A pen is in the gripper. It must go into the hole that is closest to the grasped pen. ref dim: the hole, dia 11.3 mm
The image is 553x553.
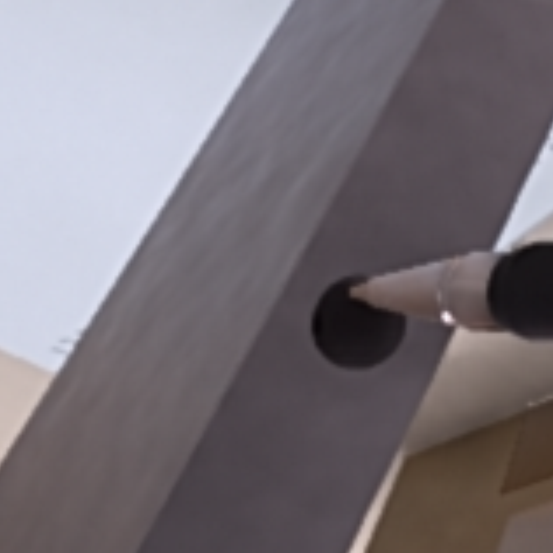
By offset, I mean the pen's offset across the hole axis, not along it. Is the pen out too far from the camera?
No
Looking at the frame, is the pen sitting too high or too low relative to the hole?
Too high
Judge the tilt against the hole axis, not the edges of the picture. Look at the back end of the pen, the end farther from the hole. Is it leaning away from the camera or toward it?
Away
